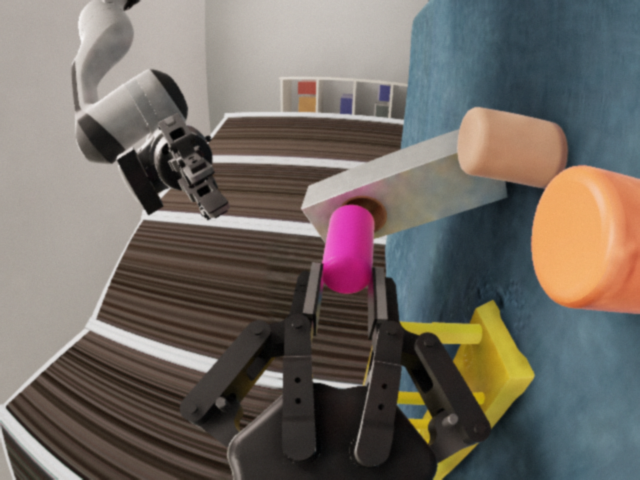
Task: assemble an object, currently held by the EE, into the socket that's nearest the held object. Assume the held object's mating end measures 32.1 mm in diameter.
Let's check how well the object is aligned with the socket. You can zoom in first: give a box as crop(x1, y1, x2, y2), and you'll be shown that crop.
crop(270, 150, 430, 310)
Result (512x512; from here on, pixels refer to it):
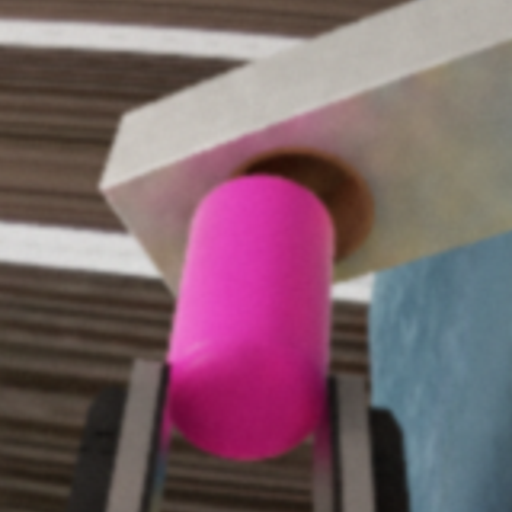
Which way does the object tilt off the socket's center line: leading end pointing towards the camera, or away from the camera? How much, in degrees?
away, 4.0 degrees
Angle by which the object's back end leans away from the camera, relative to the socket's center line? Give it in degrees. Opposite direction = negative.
-4.0
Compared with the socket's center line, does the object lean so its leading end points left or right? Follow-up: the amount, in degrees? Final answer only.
left, 0.8 degrees
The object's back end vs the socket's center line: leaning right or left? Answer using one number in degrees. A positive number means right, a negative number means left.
0.8
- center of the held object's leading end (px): x=262, y=235
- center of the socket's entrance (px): x=295, y=212
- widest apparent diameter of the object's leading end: 142 px
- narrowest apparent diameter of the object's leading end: 117 px
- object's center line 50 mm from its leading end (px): x=249, y=394
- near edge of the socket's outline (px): x=300, y=153
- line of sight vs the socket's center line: 37.2 degrees
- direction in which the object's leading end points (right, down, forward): [0.13, -0.61, 0.78]
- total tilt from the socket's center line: 4.0 degrees
